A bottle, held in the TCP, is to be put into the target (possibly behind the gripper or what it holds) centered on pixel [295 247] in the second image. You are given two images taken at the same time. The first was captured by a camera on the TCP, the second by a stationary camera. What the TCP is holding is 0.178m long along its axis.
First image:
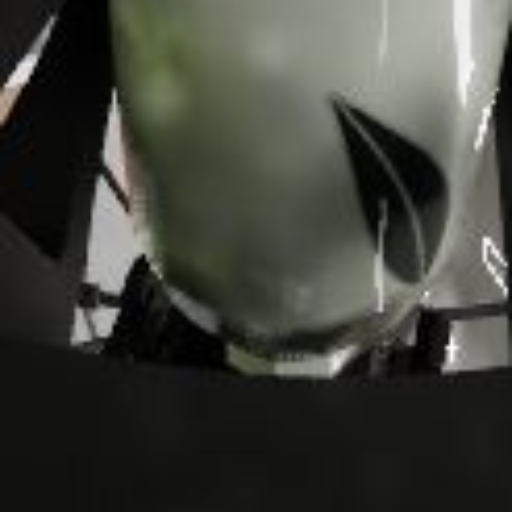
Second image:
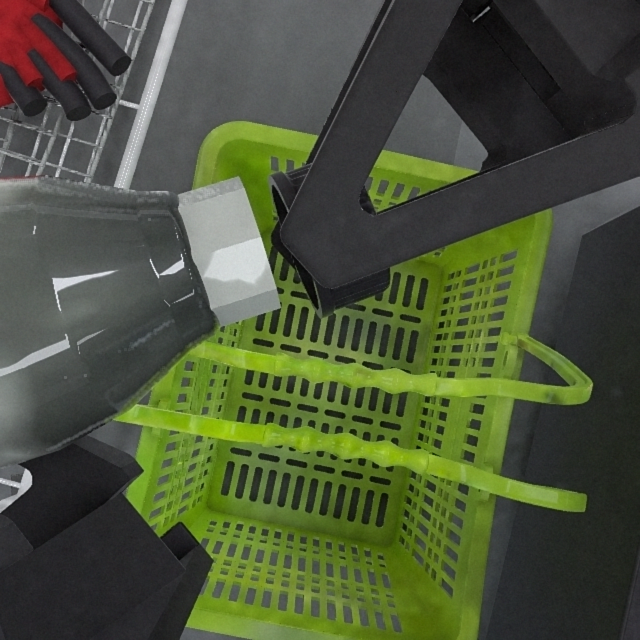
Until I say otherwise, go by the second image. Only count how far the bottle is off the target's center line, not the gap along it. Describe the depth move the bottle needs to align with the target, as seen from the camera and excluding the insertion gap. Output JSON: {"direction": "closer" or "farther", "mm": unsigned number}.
{"direction": "farther", "mm": 10}

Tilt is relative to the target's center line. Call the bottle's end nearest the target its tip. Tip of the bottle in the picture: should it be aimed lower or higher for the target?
higher

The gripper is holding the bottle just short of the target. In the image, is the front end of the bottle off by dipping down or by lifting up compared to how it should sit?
down

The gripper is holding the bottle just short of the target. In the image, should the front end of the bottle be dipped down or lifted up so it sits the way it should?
up

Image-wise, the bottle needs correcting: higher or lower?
Lower

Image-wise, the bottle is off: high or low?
High

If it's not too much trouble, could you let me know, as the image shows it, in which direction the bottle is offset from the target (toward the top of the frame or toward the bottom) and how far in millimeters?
Toward the top of the frame, 3 mm
